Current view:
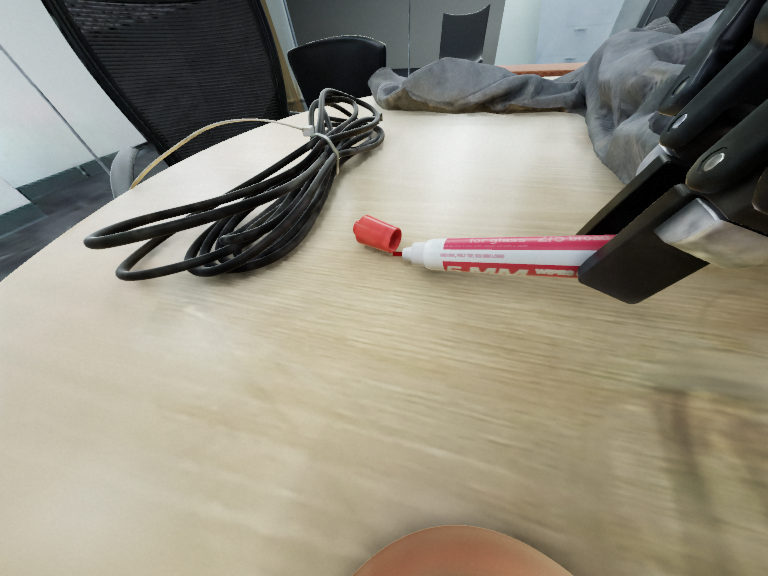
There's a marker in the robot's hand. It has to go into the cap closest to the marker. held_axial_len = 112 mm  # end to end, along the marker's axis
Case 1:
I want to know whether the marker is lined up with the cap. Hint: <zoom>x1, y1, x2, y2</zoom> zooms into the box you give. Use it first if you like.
<zoom>360, 220, 460, 320</zoom>
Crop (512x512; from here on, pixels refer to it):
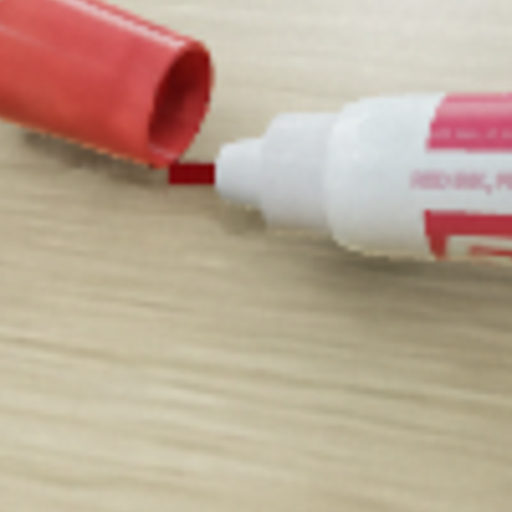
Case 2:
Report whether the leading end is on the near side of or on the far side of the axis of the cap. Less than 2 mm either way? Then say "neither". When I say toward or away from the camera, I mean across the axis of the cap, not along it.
near side
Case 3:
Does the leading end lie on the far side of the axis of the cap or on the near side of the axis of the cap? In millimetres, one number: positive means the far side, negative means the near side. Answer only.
-3.3
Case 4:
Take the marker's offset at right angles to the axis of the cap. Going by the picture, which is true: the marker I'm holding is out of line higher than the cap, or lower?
lower
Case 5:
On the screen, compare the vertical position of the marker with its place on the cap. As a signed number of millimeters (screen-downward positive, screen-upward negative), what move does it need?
-7.2 mm
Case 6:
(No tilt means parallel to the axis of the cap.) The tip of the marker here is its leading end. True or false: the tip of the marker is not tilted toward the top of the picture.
True
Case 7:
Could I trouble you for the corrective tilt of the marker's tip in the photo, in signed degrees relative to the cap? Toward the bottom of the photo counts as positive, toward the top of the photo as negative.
-18°
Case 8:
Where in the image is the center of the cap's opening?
(179, 106)
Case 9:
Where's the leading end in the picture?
(172, 172)
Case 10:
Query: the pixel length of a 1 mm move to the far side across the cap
4.0
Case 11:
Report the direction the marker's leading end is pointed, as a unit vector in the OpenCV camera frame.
[-0.87, -0.09, 0.49]
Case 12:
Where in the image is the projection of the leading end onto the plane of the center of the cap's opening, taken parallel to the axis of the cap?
(145, 162)
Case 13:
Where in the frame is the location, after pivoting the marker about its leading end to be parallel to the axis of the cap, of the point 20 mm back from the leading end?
(330, 234)
